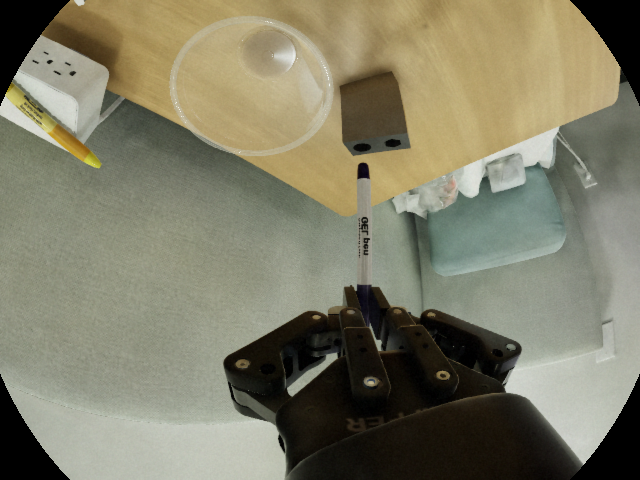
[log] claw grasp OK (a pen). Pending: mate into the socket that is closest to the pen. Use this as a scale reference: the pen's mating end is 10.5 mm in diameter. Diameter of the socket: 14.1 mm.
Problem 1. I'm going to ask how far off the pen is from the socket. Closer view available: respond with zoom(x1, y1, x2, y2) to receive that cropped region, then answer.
zoom(310, 120, 410, 220)
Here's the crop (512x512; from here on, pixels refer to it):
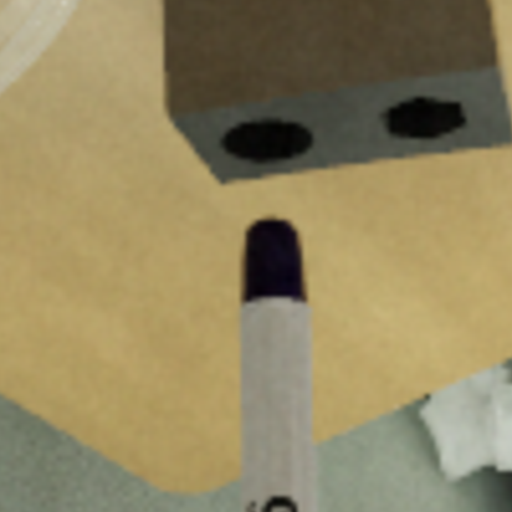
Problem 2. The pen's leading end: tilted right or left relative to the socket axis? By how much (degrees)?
0.9° right
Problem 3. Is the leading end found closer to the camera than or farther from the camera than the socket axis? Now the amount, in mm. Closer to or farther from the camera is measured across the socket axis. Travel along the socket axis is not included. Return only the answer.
3 mm farther
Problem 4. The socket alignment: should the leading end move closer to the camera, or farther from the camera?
Closer
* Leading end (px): [271, 221]
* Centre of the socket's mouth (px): [267, 141]
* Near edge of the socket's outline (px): [266, 119]
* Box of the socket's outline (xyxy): [221, 119, 313, 161]
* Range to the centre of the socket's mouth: 19.0 cm
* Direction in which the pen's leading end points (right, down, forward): [0.02, -0.99, 0.11]
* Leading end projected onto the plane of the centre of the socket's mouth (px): [266, 150]
